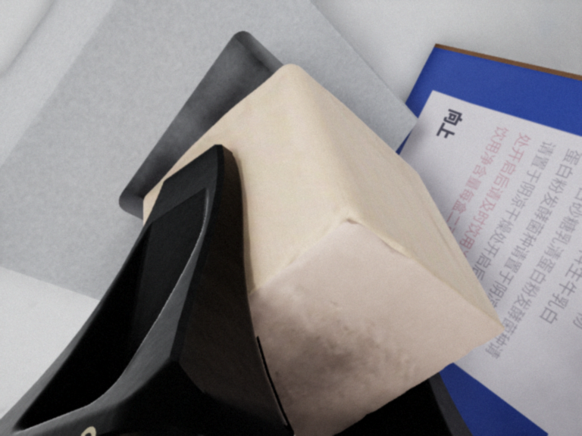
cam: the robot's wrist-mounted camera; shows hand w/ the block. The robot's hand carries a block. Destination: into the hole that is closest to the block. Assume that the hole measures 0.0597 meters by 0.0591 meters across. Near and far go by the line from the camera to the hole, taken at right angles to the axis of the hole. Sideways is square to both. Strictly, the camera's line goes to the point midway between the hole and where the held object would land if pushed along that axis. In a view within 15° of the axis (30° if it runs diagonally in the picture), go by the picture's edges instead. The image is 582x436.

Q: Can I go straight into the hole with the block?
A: Not yet. Tilt the block's back end 23° toward the top of the picture and 8° further from the camera, pivoting on its leading end. Move the block 2.1 mm toward the bottom of the picture and 3.4 mm nearer to the camera. Then slide it straight in.
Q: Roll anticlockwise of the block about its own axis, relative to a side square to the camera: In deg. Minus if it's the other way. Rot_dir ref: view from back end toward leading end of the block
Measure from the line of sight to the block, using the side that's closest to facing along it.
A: +30
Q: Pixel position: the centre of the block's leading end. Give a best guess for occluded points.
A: (283, 184)
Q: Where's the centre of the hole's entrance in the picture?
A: (248, 165)
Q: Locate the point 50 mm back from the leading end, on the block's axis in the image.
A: (323, 320)
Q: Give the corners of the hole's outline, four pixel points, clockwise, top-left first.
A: (240, 24), (357, 133), (253, 274), (112, 205)
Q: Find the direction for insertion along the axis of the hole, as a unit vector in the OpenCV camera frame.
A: [-0.55, -0.45, 0.70]
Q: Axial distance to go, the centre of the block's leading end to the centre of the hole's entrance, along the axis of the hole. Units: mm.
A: 13.8 mm
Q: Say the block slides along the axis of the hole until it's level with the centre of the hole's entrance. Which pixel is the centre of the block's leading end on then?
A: (259, 165)
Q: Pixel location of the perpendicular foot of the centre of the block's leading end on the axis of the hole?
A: (272, 184)
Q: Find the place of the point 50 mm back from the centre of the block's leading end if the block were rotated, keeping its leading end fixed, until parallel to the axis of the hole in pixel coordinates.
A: (400, 273)
